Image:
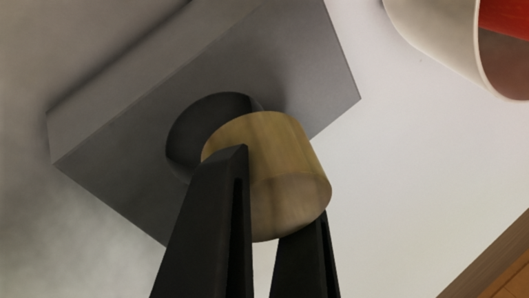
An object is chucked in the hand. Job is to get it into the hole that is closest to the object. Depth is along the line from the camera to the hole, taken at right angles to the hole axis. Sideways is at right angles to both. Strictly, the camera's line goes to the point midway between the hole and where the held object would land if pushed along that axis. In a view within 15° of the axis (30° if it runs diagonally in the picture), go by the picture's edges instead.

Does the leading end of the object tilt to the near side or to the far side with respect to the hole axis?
near side
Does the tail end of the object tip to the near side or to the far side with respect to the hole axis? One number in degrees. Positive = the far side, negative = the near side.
8
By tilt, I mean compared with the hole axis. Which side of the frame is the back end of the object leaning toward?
Left
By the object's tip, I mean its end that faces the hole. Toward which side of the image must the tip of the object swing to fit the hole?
Left
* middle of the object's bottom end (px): (253, 150)
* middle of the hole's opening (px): (220, 142)
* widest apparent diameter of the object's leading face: 108 px
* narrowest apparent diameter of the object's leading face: 67 px
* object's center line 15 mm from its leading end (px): (268, 191)
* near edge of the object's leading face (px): (229, 120)
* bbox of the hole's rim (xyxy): [165, 91, 269, 187]
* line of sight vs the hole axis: 38°
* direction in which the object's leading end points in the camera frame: [-0.28, -0.73, 0.62]
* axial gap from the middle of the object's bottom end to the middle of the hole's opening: 11.9 mm
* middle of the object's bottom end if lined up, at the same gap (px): (235, 163)
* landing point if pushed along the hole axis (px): (237, 130)
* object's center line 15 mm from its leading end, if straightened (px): (278, 179)
